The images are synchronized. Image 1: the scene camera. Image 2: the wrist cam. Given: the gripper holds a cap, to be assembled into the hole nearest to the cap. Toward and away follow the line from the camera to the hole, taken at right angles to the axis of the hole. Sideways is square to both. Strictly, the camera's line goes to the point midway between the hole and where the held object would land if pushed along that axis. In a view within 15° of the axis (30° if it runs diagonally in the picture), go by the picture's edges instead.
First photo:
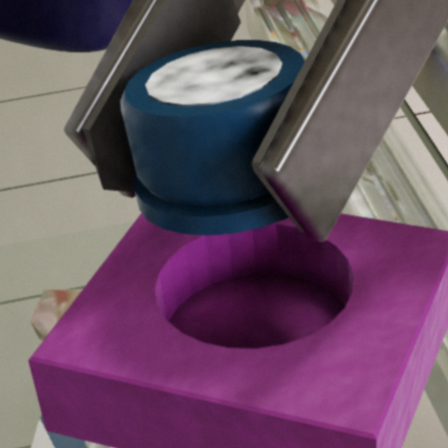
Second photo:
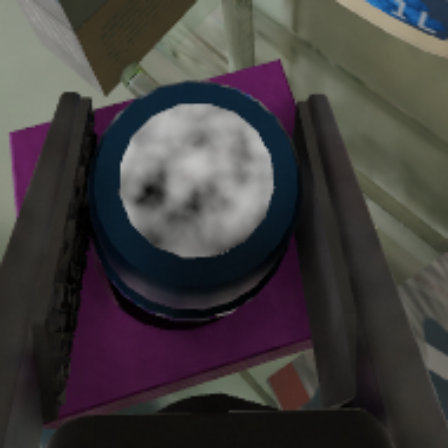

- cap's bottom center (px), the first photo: [234, 183]

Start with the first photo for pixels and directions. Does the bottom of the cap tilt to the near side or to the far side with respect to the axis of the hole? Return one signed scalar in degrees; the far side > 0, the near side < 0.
-6
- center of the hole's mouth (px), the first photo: [254, 281]
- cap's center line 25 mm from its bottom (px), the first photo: [213, 74]

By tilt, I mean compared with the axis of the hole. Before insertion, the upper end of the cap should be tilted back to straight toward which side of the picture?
Right

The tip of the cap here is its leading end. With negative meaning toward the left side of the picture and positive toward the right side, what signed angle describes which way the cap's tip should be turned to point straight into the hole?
-5°
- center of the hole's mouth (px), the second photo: [182, 228]
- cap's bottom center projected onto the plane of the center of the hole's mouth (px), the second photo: [202, 238]
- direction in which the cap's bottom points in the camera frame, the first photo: [0.16, 0.83, 0.53]
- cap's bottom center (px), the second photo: [192, 211]

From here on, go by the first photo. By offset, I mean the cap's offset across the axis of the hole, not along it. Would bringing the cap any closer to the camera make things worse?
No
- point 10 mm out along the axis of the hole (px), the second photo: [177, 217]
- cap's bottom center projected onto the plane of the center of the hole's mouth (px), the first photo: [242, 269]
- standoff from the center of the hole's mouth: 23.1 mm
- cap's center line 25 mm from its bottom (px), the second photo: [197, 175]

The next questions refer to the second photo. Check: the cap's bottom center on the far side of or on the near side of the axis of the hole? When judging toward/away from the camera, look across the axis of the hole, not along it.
near side

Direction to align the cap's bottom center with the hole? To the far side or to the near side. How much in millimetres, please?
far side, 4.1 mm
